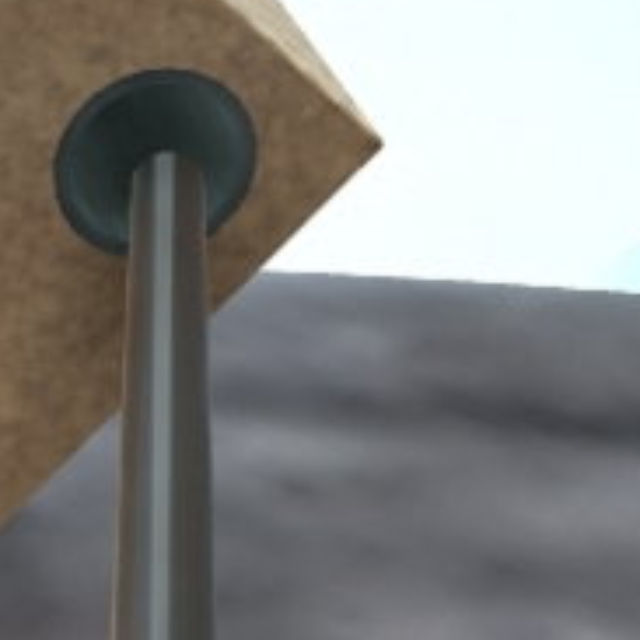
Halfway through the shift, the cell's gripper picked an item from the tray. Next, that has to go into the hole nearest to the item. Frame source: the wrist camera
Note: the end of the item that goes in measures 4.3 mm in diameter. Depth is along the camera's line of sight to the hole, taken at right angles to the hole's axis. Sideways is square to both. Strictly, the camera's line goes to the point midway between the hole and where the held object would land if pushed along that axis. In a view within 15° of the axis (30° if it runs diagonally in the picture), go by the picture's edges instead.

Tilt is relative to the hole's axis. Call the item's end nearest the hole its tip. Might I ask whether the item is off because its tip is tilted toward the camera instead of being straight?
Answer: No

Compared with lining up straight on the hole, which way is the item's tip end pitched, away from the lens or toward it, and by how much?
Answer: Away from the lens, 7°

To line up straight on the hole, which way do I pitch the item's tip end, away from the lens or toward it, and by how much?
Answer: Toward the lens, 7°

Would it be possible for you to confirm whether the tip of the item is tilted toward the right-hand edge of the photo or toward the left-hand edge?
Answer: It is tilted toward the right-hand edge.

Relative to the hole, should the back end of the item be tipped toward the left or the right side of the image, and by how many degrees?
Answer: Toward the right side, 13 degrees
